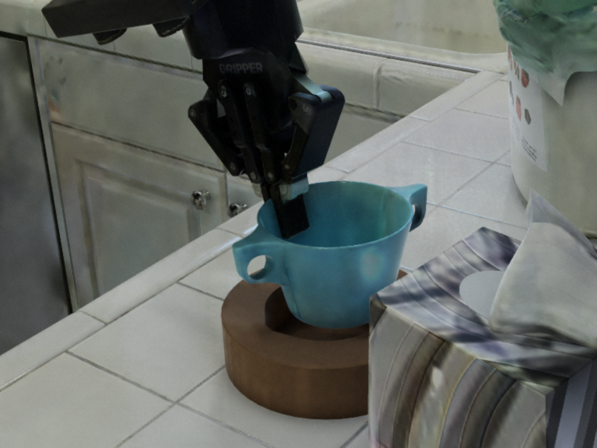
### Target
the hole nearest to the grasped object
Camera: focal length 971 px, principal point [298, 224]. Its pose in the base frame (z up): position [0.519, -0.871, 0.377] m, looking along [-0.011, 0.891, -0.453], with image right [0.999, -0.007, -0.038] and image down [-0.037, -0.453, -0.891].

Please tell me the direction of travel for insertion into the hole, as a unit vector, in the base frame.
[0.00, 0.00, -1.00]
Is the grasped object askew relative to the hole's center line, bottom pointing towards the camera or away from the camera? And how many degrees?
Towards, 1 degree
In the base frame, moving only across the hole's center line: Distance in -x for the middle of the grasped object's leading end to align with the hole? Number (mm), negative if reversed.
7.9
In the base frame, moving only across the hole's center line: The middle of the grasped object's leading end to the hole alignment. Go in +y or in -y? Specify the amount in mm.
+y, 1.4 mm
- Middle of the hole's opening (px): [327, 305]
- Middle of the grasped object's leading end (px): [339, 302]
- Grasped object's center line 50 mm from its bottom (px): [336, 234]
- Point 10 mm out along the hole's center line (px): [326, 292]
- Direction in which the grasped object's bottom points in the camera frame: [0.05, 0.89, 0.44]
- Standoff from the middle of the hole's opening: 3.0 mm
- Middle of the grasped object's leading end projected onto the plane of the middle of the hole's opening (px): [339, 306]
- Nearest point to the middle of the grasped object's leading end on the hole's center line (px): [326, 301]
